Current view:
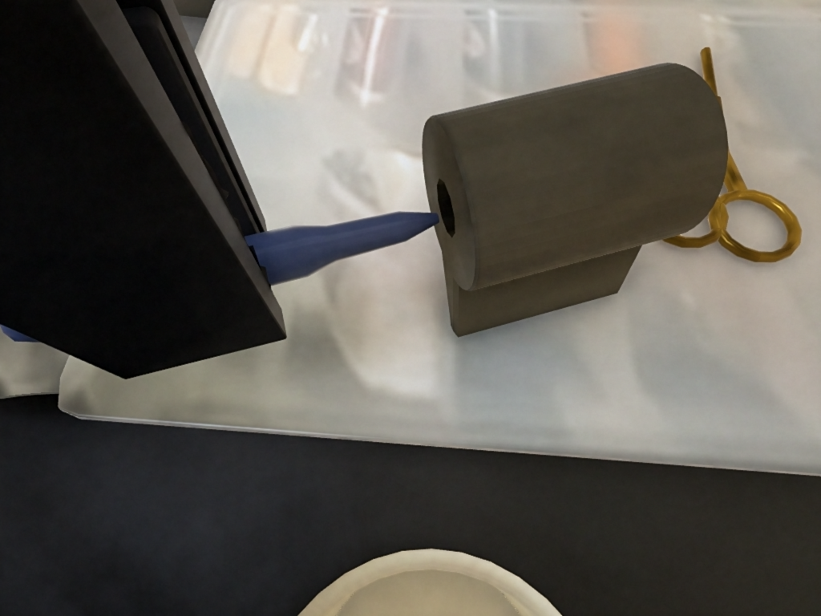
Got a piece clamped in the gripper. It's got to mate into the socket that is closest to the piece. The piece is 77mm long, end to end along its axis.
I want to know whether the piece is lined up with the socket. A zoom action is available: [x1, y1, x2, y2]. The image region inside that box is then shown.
[210, 70, 500, 360]
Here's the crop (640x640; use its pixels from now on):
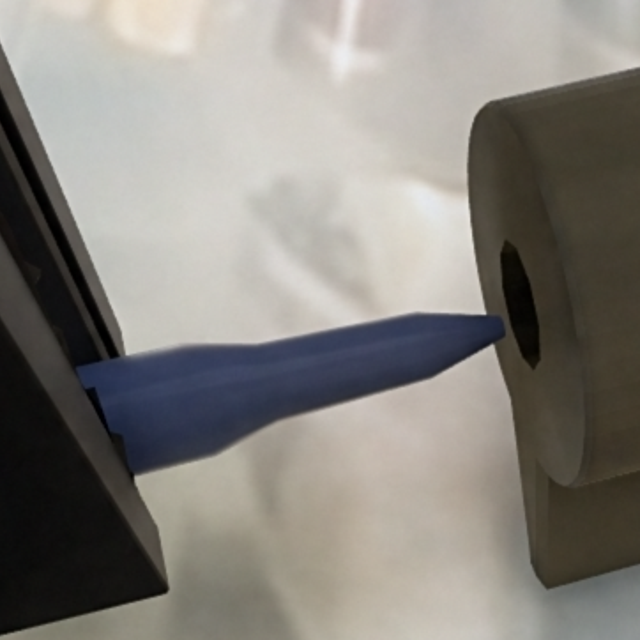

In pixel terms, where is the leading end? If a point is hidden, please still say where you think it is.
[502, 326]

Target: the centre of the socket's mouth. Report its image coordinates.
[519, 305]

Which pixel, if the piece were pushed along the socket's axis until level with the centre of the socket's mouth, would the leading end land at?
[535, 318]

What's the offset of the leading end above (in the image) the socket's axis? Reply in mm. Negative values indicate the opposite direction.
-1.4

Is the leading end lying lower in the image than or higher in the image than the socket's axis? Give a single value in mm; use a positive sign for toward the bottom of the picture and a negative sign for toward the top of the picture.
1.4

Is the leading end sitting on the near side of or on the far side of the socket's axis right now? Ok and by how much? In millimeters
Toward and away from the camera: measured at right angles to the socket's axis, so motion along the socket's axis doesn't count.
near side, 5.3 mm

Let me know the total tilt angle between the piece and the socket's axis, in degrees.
2.1°
